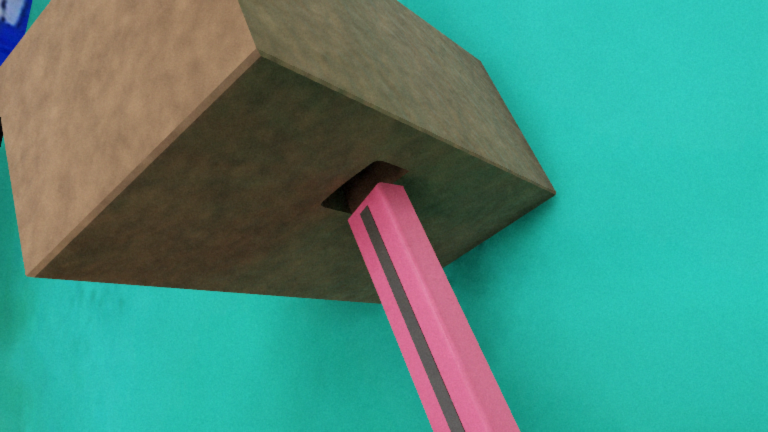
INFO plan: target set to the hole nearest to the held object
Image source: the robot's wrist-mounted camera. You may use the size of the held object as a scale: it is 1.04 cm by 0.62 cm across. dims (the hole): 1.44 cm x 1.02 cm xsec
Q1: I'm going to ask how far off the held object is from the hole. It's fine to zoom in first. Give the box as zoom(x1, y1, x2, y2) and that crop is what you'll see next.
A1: zoom(200, 110, 520, 430)
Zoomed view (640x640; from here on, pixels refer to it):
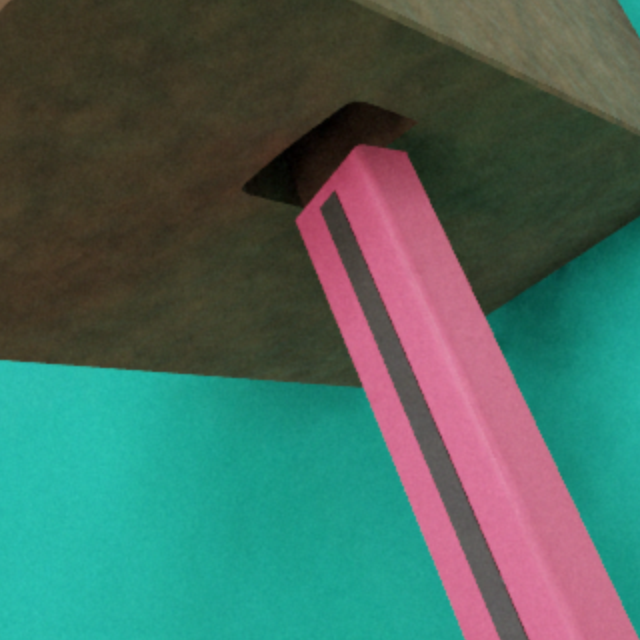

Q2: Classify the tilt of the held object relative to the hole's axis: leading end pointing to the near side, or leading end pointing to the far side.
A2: Far side

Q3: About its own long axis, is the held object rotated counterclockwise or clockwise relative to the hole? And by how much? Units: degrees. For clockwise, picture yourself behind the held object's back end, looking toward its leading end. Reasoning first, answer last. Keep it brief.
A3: Across its leading end, its midline runs from (317, 222) to (379, 147)
Matched to the hole, that would run from (307, 220) to (389, 150)
So it's rolled about 14° counterclockwise
So: 14° counterclockwise

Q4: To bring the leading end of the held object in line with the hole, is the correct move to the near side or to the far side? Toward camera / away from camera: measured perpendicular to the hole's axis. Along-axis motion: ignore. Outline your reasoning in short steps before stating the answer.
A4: Leading end at (347, 185), hole at (327, 156)
Gap along the axis ≈ 2.7 mm
Pushed straight in, it lands at (336, 160)
Its miss has a component of 8.1 px to the far side
Scale that way ≈ 5.19 px/mm
Offset = 8.1 / 5.19 = 1.6 mm
So: Near side

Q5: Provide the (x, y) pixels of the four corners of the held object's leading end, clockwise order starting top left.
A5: (352, 142), (405, 151), (342, 225), (290, 219)

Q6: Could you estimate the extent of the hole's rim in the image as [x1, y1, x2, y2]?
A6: [232, 96, 419, 208]

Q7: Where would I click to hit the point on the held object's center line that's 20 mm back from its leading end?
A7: (430, 374)

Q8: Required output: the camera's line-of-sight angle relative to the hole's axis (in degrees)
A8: 62

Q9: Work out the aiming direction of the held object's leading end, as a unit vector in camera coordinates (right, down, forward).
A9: [-0.34, -0.77, 0.54]

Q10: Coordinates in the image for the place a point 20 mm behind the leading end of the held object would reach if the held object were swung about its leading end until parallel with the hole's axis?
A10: (434, 386)
